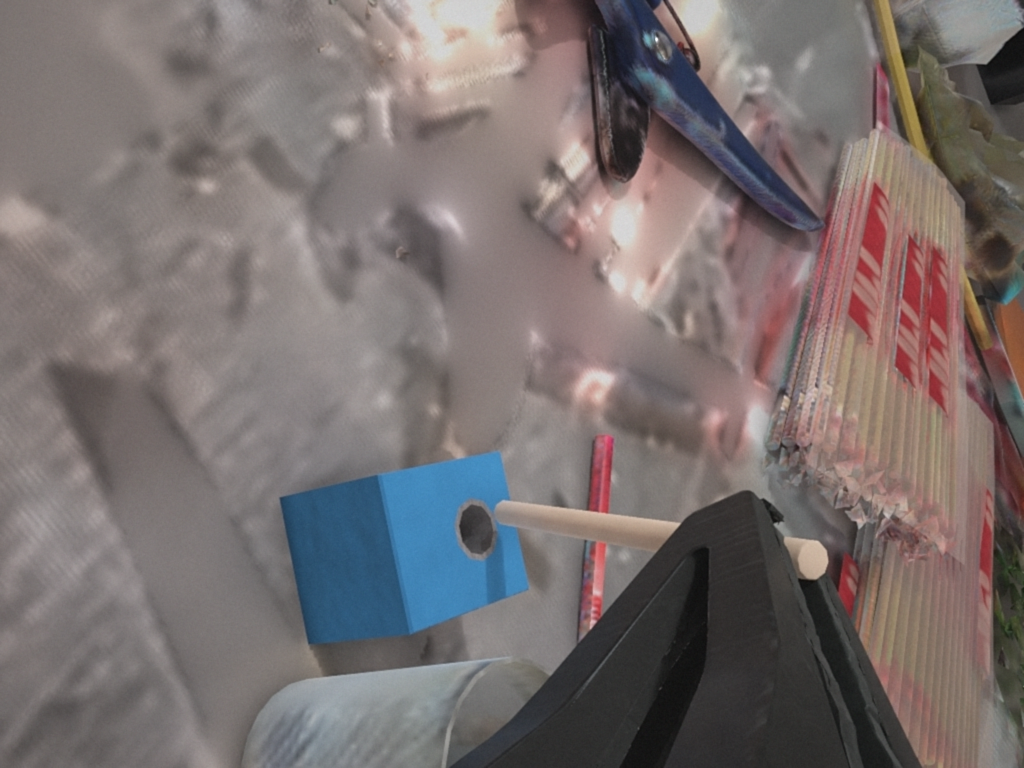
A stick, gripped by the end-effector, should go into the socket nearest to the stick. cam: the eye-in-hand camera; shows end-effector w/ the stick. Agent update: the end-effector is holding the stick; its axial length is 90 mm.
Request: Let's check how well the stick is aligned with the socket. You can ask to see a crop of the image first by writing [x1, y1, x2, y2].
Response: [370, 340, 640, 610]
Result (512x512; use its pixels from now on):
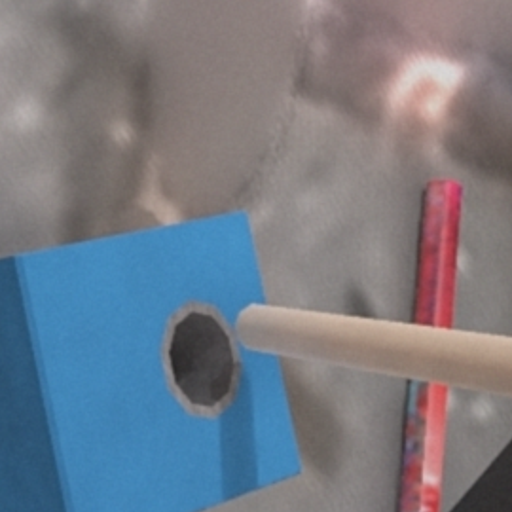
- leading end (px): [254, 327]
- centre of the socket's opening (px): [202, 359]
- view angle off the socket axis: 49.4°
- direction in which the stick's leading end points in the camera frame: [-0.42, 0.05, 0.91]
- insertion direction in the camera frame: [-0.77, 0.21, 0.60]
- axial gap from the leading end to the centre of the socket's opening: 5 mm
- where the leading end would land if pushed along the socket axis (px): [215, 334]
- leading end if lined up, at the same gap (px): [241, 352]
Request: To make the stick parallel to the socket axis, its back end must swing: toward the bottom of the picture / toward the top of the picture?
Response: up
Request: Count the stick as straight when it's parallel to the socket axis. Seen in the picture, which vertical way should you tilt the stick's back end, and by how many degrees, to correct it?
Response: Up, 7.9°
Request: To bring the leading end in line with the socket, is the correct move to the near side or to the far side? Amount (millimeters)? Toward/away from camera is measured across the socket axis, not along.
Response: near side, 3 mm
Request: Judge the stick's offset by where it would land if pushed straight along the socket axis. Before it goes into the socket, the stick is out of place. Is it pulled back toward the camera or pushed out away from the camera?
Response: Pushed out
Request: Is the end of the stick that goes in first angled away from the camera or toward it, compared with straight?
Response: away
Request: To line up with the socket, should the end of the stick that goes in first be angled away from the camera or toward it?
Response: toward
